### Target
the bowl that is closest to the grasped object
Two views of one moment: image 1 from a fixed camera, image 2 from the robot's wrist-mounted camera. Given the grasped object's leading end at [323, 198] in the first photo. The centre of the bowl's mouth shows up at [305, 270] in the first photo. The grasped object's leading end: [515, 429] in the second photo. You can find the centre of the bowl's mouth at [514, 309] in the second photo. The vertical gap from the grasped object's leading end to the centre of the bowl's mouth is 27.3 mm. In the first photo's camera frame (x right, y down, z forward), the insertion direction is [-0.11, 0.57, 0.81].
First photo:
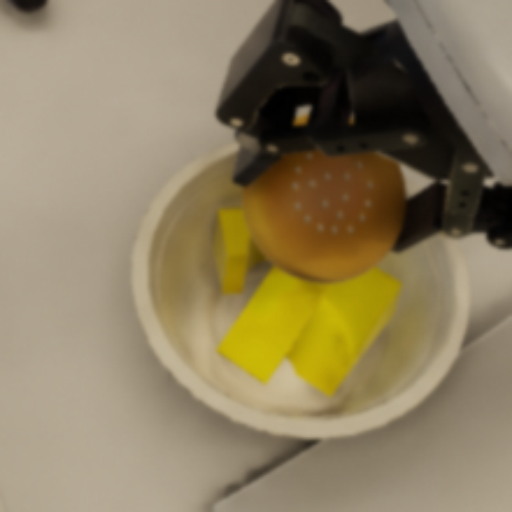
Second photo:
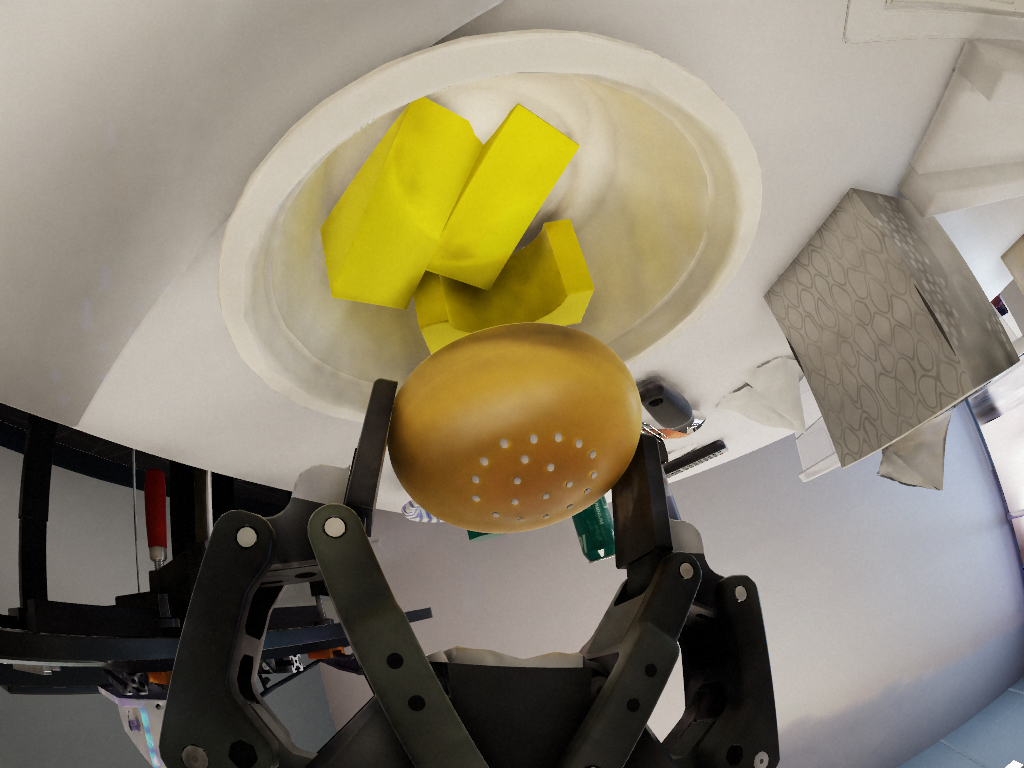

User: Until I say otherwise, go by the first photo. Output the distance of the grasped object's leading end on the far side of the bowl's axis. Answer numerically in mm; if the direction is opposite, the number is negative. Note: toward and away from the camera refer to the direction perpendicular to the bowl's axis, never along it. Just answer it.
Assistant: 21.3
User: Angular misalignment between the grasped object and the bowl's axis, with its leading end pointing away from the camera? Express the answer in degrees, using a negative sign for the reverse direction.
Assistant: 22
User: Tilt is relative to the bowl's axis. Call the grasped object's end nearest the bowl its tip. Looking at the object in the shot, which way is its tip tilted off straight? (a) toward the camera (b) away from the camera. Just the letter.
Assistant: b
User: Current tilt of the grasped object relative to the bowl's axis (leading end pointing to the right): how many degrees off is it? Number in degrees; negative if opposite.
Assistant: -15
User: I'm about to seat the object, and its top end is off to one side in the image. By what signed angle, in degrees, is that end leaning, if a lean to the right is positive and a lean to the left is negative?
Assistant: 15°
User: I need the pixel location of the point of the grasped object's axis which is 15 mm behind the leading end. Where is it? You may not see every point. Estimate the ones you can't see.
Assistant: [333, 193]
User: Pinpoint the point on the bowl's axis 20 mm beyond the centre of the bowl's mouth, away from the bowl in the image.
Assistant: [313, 248]
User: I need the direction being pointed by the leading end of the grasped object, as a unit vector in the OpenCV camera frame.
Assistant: [-0.21, 0.15, 0.97]
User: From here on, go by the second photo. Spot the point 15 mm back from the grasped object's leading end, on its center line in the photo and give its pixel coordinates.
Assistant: [524, 467]
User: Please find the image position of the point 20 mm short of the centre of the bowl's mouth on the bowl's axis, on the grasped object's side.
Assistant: [533, 371]
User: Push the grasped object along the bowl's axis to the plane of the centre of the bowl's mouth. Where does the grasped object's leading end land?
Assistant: [493, 350]
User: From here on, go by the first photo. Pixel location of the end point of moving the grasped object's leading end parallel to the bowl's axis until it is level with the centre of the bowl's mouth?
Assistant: [311, 231]
